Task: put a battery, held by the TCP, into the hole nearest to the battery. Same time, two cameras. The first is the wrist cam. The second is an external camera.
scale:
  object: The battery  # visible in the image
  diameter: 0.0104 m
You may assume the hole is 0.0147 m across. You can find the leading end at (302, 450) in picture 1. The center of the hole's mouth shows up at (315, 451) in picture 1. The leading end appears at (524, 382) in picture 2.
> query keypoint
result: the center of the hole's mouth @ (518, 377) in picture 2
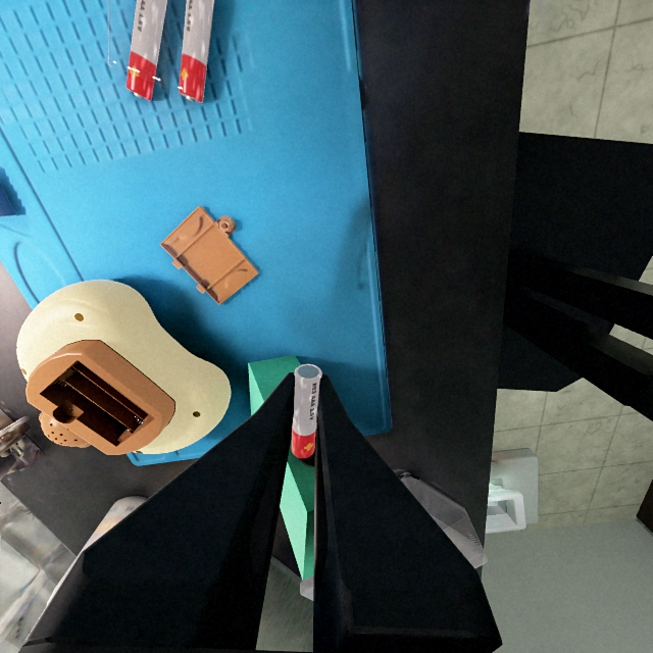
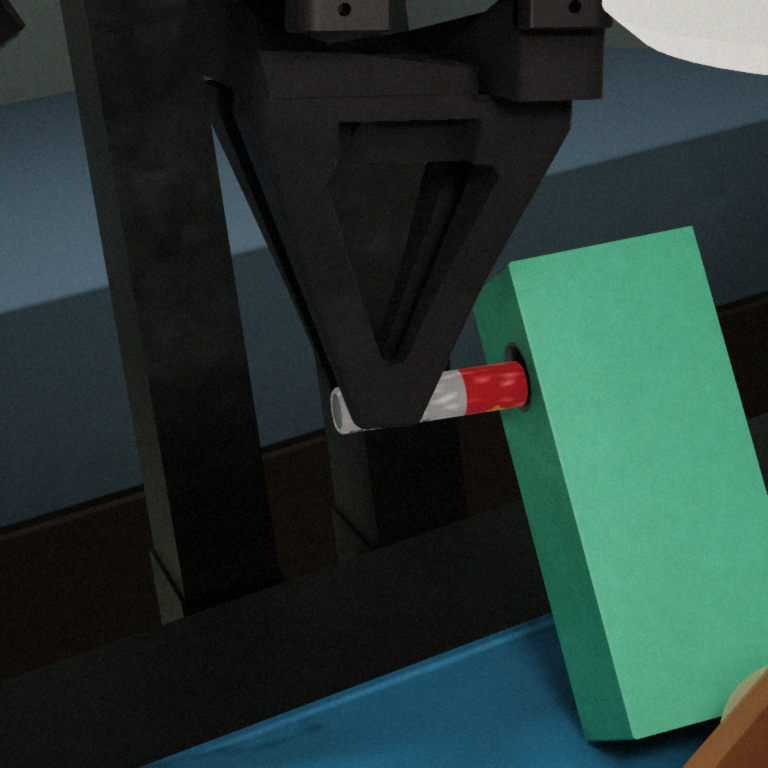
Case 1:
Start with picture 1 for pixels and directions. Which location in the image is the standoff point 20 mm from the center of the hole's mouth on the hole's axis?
(317, 417)
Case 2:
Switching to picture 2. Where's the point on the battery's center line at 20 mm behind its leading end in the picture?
(440, 395)
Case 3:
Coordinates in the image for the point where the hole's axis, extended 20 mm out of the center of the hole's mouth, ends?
(435, 395)
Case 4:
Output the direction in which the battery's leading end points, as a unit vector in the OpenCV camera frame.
[0.96, -0.14, 0.26]
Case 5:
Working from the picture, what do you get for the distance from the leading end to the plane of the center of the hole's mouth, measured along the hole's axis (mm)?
1
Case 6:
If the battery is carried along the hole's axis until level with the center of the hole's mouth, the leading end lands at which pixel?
(526, 382)
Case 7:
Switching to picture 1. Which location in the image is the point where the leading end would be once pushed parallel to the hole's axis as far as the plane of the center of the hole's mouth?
(302, 451)
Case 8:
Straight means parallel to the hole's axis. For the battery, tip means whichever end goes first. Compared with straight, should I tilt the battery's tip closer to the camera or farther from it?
Closer to the camera.
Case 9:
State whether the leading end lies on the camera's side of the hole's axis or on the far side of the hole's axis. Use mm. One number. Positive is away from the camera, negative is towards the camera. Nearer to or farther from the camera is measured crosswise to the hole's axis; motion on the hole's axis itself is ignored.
0
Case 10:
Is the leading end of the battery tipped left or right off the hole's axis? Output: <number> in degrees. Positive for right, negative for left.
-1.0
